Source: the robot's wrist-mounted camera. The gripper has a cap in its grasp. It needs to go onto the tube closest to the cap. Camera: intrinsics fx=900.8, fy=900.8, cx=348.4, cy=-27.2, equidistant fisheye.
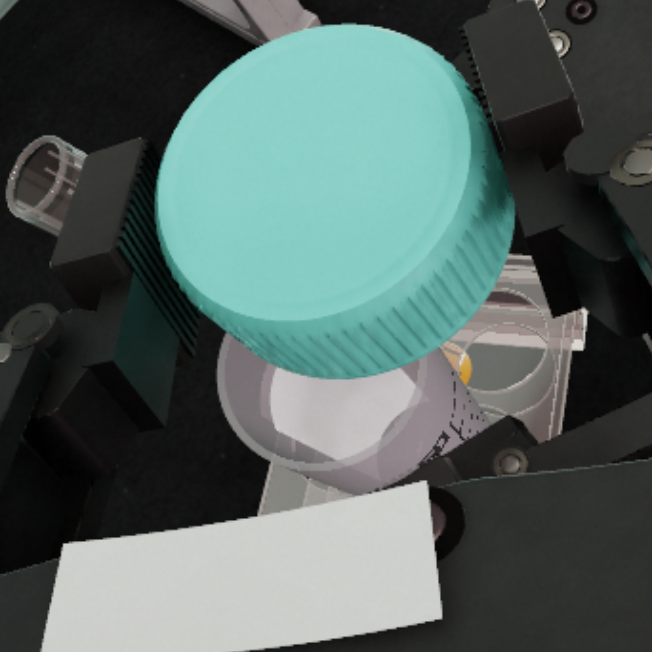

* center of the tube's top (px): (318, 364)
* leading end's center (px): (352, 221)
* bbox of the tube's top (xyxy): [216, 265, 426, 471]
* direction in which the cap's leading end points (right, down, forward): [0.31, 0.62, 0.72]
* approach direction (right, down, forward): [0.26, 0.62, 0.74]
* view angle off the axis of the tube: 23°
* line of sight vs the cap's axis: 30°
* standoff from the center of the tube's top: 24.9 mm
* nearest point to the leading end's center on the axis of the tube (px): (248, 302)
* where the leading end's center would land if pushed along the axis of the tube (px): (402, 298)
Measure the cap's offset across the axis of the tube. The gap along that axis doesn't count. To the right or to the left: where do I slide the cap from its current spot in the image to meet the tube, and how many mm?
To the left, 11.1 mm
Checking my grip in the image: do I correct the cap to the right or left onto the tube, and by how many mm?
Left, 11.1 mm
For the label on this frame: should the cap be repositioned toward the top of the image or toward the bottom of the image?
Bottom
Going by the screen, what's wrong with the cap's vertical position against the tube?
It's high
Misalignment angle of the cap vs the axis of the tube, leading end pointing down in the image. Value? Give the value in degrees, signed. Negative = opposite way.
0
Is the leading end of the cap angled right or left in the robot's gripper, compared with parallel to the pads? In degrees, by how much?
right, 1°
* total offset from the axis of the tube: 13.7 mm
